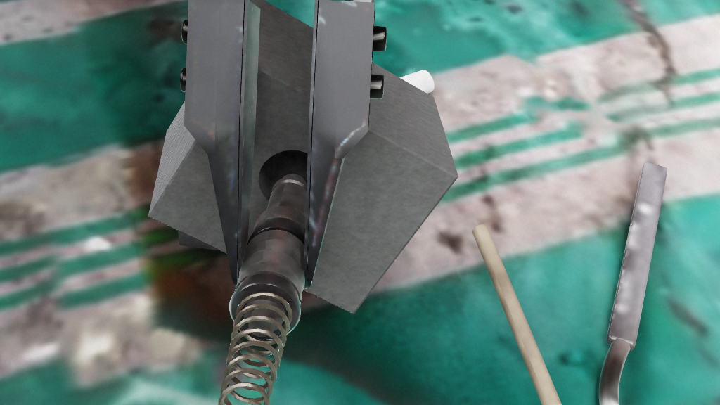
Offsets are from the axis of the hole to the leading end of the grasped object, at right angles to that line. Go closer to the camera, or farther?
Farther.

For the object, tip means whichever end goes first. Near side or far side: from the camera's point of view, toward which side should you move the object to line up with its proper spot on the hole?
Far side

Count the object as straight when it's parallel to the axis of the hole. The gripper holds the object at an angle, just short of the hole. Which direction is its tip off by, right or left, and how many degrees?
Right, 6 degrees

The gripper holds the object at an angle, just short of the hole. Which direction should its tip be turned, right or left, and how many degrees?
Left, 6 degrees

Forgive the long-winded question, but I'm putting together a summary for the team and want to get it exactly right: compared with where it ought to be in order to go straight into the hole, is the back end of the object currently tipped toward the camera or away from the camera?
Toward
